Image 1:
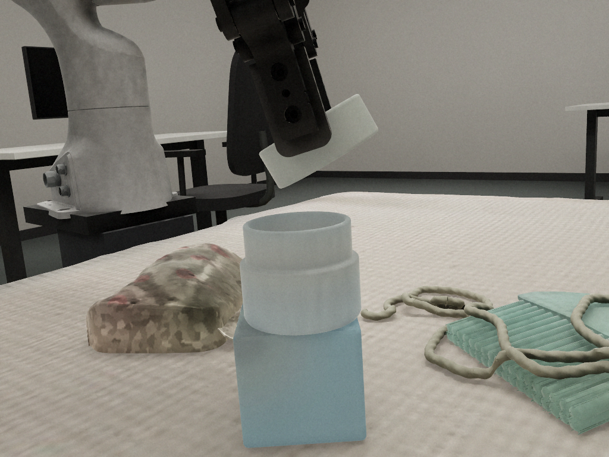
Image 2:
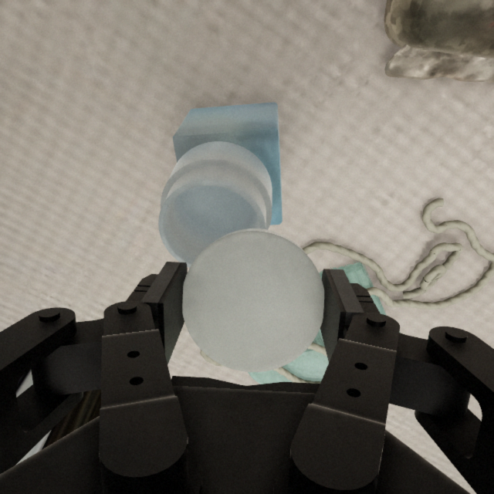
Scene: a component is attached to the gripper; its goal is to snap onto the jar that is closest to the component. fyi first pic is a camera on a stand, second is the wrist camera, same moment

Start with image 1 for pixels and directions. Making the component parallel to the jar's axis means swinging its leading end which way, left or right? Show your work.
Leading end at x=328, y=159
10 mm back along its center line: x=317, y=139
If it were straight, that would be at x=327, y=136
The difference has a component of 10.4 px left
At about 2.3 px/mm, that's 10.4 / 2.3 = 4.5 mm
Its rear end leans asin(4.5 / 10) = 27° that way, so its leading end points right
Final answer: left

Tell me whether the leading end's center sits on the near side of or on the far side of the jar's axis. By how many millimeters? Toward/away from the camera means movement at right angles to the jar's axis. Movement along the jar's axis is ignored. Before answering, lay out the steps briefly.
Image 1: leading end at x=328, y=159, jar at x=296, y=220
Image 2: leading end at x=254, y=292, jar at x=211, y=230
Let g be the gap along the axis, d the offset away from image 1's camera, and s the offset to the right in image 1
s ≈ 15.3 mm
In image 1 it looks 25.7 mm out along the axis: 0.98 g + 0.18 d - 0.01 s = 25.7
In image 2 it looks 21.5 mm across the axis (right is positive): 0.95 d + 0.31 s = 21.5
Solving: g = 23.1 mm, d = 17.6 mm
Final answer: 17.6 mm to the far side

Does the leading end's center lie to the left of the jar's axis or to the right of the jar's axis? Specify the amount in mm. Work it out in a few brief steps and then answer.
Leading end at x=328, y=159, jar at x=296, y=220
Gap along the axis ≈ 22.9 mm
Pushed straight on, it lands at x=331, y=211
Its miss has a component of 35.5 px right
Scale that way ≈ 2.32 px/mm
Offset = 35.5 / 2.32 = 15.3 mm
Final answer: 15.3 mm right

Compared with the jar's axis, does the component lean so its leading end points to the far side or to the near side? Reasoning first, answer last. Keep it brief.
If it were straight, the component would be seen about 85° from end-on
It's seen about 87° from end-on
Its rear end leans 87 - 85 = 2° to the far side, so its leading end points to the near side
Final answer: near side
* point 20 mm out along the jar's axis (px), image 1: x=293, y=172
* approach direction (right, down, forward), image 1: [0.06, 0.98, 0.20]
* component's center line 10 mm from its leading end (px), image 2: x=253, y=298
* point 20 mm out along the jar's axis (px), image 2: x=205, y=257
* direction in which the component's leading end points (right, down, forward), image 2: [0.05, -0.09, 0.99]
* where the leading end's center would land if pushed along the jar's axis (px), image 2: x=256, y=259

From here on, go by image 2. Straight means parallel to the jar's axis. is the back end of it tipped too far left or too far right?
left

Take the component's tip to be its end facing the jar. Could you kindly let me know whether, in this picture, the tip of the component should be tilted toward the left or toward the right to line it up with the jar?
The tip should be tilted toward the left.
